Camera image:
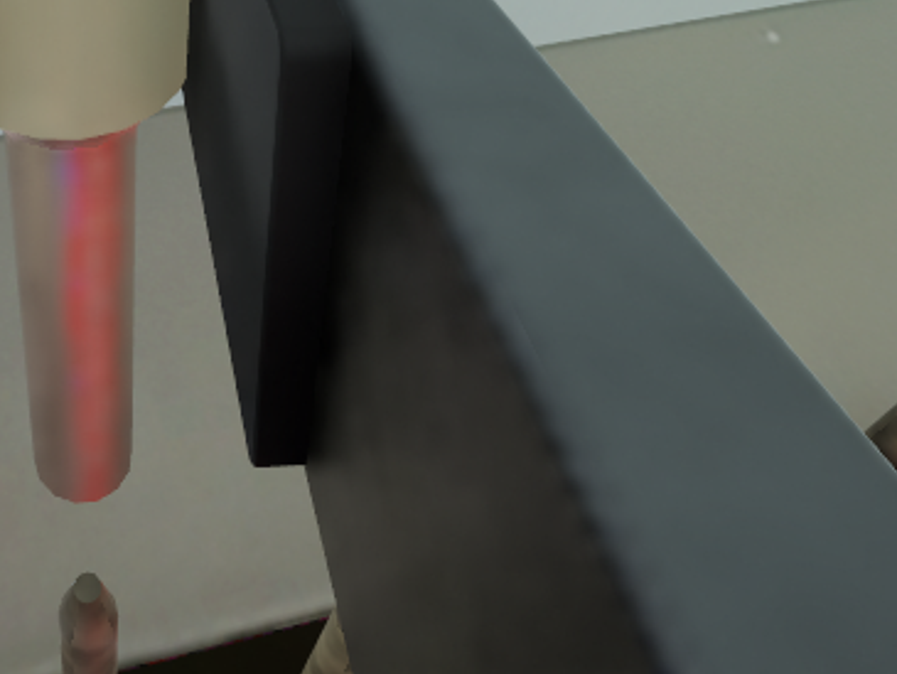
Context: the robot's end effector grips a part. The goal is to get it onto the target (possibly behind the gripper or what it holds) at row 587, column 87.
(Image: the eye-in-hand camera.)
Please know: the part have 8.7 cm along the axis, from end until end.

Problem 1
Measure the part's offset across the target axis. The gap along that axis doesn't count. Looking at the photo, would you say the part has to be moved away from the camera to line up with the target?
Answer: No
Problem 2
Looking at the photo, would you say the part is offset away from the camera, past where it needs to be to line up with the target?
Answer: Yes
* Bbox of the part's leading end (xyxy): [34, 409, 131, 502]
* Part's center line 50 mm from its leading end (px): (72, 177)
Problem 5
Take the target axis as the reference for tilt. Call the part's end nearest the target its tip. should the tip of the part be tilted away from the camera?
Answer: yes
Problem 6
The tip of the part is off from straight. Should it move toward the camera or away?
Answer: away
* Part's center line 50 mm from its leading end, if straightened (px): (76, 222)
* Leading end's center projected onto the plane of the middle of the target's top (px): (85, 551)
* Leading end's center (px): (83, 454)
